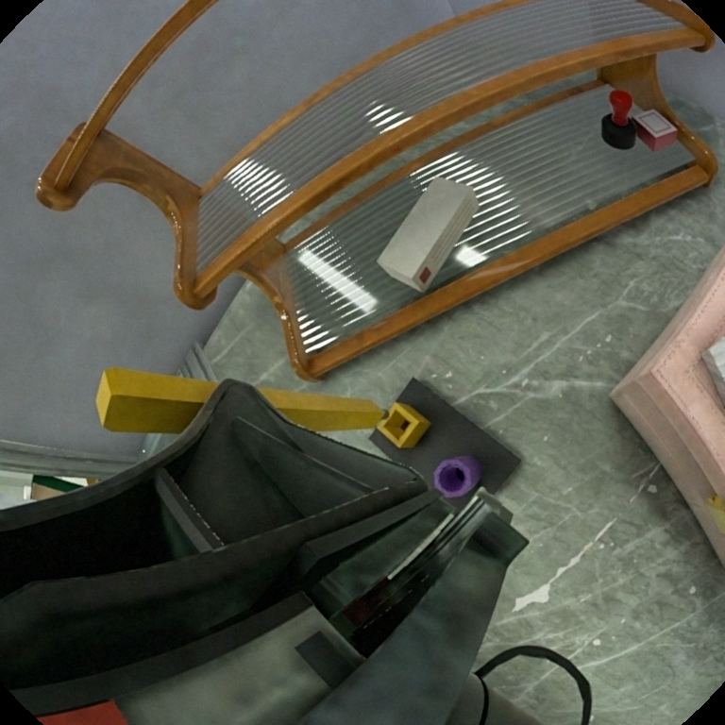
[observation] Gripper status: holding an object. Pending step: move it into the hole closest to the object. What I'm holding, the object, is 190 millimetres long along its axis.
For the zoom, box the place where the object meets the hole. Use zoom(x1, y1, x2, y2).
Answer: zoom(340, 360, 440, 460)
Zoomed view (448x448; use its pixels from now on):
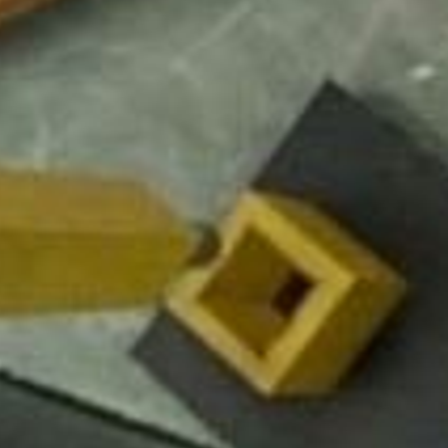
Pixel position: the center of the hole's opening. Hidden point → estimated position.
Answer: (257, 291)
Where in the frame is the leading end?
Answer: (208, 245)
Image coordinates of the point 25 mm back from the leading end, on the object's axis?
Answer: (135, 244)
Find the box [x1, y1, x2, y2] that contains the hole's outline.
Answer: [196, 224, 320, 359]
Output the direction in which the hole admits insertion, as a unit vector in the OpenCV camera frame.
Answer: [0.49, 0.21, 0.85]
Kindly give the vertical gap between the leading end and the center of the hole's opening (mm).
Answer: 21.7
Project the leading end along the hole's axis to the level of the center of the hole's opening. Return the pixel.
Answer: (260, 253)
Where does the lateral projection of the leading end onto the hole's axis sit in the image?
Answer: (204, 286)
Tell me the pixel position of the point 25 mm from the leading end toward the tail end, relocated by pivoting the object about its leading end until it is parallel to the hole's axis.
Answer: (135, 233)
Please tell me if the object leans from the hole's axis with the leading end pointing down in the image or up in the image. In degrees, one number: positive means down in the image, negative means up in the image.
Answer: -4
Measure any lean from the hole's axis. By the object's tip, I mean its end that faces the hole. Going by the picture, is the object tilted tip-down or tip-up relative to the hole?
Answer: tip-up
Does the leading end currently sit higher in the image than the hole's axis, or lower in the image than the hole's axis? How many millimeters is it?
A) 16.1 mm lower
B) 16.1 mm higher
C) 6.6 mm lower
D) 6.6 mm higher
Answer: D
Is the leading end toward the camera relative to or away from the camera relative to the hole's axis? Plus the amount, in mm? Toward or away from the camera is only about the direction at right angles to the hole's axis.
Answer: 0.4 mm away
